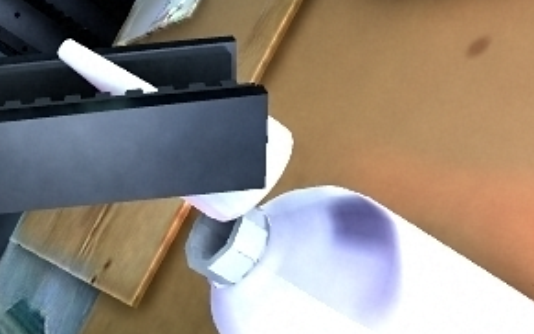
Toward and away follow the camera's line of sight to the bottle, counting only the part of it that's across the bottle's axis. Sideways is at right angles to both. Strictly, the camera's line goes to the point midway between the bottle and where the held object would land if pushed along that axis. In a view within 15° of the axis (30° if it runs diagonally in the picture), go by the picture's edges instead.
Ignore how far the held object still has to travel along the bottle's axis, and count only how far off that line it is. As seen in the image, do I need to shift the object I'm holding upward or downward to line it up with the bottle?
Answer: downward

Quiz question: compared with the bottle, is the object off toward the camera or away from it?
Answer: Toward it

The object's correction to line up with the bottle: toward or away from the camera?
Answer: Away
